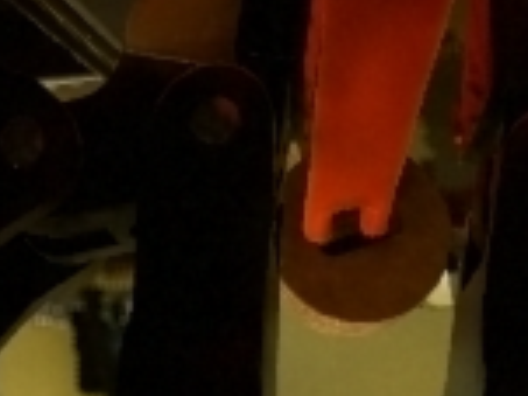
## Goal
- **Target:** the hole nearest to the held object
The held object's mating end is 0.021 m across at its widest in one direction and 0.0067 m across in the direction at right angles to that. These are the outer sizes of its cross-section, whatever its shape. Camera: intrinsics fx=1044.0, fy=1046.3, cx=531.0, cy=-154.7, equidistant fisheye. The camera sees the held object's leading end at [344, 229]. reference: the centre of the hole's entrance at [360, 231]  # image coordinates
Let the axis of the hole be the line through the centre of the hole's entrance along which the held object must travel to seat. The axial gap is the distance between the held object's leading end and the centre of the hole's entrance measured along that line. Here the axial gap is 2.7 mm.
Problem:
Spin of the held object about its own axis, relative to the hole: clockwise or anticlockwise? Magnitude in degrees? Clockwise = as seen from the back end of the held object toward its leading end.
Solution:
14 degrees clockwise

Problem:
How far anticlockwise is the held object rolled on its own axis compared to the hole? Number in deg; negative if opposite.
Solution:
-14

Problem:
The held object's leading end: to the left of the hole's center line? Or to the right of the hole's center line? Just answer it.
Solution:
Left

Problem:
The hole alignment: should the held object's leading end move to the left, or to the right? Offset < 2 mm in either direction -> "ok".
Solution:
Right

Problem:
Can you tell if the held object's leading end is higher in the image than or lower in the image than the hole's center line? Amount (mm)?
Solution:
0.4 mm lower

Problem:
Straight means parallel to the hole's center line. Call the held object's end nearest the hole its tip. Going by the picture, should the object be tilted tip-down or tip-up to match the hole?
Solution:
tip-up

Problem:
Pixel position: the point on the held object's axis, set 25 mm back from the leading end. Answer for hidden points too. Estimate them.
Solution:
[350, 197]

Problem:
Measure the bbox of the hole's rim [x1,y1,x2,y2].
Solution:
[317, 205, 403, 256]

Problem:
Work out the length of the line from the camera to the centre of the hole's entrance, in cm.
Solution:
26.9 cm

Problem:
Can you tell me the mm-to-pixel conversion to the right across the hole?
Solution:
4.0

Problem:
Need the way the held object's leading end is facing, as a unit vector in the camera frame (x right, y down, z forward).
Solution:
[-0.21, 0.62, 0.76]

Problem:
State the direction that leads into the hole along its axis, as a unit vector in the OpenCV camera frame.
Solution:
[-0.23, 0.51, 0.83]

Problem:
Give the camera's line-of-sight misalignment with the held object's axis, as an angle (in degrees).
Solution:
18

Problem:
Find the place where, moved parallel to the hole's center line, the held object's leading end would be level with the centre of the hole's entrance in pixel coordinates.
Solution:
[343, 231]

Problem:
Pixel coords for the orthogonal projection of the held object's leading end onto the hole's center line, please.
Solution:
[360, 229]
